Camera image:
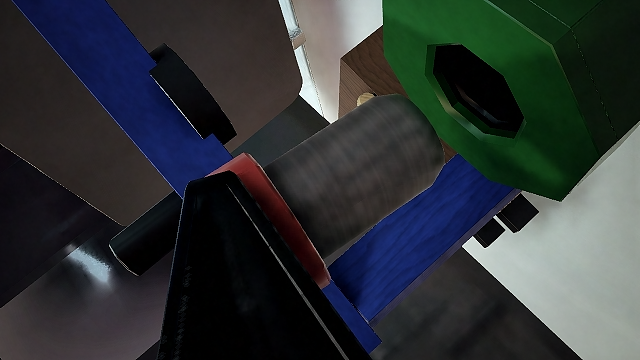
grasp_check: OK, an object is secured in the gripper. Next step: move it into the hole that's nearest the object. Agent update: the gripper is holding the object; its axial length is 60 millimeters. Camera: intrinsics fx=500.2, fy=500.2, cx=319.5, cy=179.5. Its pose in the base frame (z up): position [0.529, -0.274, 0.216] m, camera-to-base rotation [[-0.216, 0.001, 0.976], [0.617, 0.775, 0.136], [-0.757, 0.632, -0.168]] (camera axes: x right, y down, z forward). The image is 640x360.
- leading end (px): [417, 131]
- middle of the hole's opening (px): [471, 96]
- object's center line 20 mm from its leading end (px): [347, 177]
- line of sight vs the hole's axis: 62°
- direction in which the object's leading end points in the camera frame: [0.83, -0.55, 0.13]
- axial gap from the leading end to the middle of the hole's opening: 16.1 mm
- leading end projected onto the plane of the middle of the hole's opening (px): [465, 90]
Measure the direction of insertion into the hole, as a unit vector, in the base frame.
[0.00, 0.00, -1.00]
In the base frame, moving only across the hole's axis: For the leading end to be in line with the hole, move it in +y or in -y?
+y
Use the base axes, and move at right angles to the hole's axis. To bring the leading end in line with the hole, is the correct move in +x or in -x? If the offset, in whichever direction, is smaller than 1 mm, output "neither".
neither
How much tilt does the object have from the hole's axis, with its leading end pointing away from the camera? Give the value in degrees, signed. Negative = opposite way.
-2
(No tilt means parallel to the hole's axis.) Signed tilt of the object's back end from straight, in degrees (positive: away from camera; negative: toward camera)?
+2°
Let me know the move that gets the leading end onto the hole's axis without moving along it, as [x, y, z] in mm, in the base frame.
[-0.7, 1.9, 0.0]
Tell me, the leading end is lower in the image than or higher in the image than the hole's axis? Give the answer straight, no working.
higher
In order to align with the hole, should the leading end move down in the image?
yes
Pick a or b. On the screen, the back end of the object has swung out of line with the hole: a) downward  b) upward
b
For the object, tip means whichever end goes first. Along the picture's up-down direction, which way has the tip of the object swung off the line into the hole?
Downward
